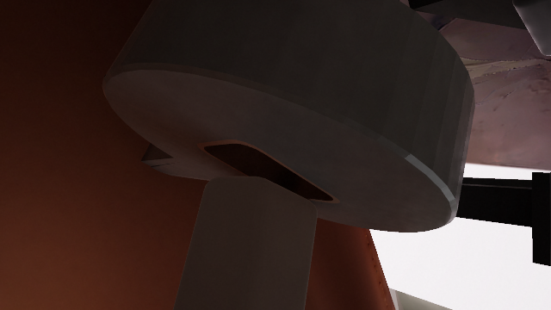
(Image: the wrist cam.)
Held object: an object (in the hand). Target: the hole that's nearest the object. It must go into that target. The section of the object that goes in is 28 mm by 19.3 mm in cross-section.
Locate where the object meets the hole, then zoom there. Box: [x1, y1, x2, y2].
[170, 90, 390, 310]
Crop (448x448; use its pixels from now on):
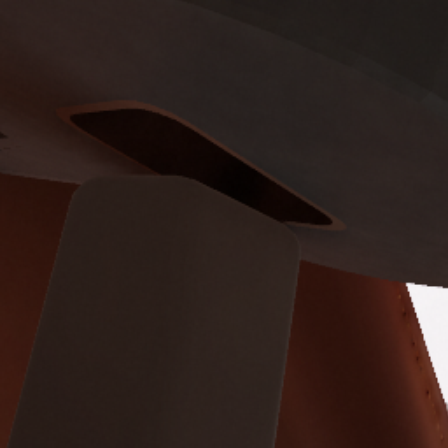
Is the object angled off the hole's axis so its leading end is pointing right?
No
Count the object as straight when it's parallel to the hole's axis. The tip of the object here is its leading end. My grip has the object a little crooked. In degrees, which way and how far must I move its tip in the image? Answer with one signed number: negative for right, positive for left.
-10°
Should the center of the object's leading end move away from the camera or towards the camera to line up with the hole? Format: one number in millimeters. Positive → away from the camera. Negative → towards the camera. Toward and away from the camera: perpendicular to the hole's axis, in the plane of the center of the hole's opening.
-6.1
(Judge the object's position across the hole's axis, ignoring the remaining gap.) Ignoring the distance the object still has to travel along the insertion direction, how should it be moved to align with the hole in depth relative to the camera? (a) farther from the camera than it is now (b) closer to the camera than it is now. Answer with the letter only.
b
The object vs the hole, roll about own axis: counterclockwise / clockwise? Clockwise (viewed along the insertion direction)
Clockwise
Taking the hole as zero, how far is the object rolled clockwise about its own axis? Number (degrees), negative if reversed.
13
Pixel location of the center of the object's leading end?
(197, 199)
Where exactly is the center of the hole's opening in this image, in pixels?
(201, 172)
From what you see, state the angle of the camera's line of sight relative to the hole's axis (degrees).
76
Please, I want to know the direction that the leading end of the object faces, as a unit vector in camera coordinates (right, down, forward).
[0.18, -0.94, 0.30]
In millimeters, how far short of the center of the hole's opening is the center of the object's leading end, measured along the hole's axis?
2.0 mm
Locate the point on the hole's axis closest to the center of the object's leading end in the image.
(195, 188)
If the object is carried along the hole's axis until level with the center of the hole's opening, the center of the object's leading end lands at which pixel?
(203, 185)
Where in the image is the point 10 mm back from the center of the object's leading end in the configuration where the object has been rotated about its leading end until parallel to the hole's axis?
(168, 276)
